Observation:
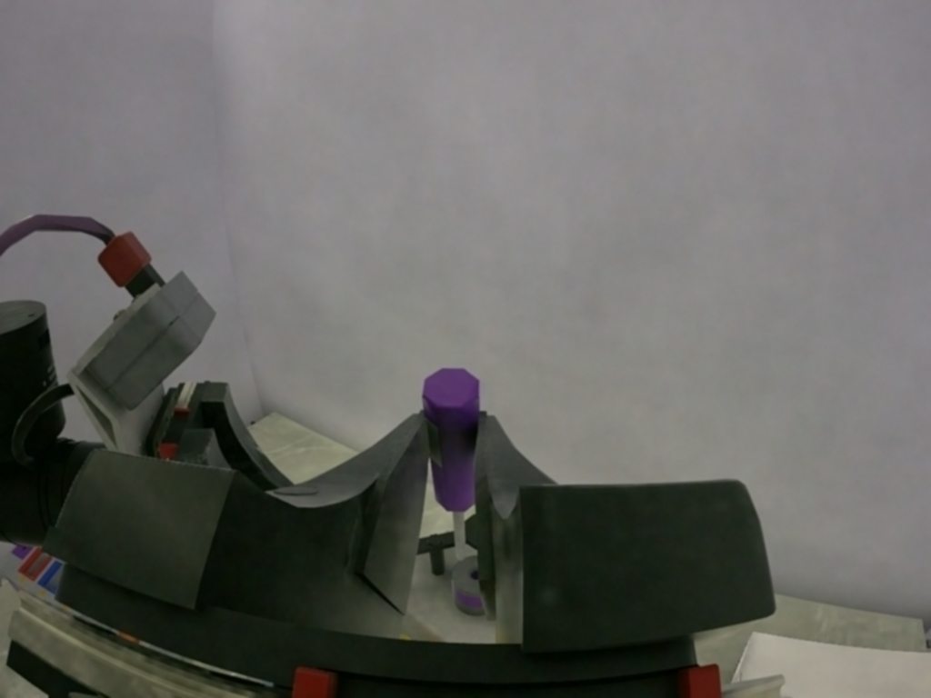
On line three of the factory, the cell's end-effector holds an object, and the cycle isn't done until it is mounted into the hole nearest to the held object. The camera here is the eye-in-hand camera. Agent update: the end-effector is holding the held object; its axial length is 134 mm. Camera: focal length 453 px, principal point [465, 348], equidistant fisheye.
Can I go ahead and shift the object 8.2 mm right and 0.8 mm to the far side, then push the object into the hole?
No. Tilt the object's rear end 18° to the far side, pivoting on its leading end. Then make that move, and slide it straight in.
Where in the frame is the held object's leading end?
[461, 558]
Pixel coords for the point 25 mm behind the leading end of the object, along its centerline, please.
[459, 539]
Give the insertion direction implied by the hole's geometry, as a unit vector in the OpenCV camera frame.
[0.02, 0.91, 0.41]
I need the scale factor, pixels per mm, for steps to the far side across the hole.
1.4
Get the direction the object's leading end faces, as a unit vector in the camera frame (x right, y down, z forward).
[0.01, 0.75, 0.67]
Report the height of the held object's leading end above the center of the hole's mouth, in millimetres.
15.2 mm
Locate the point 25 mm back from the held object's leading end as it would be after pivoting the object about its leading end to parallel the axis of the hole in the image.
[459, 527]
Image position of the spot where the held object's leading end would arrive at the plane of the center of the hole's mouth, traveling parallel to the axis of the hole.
[461, 575]
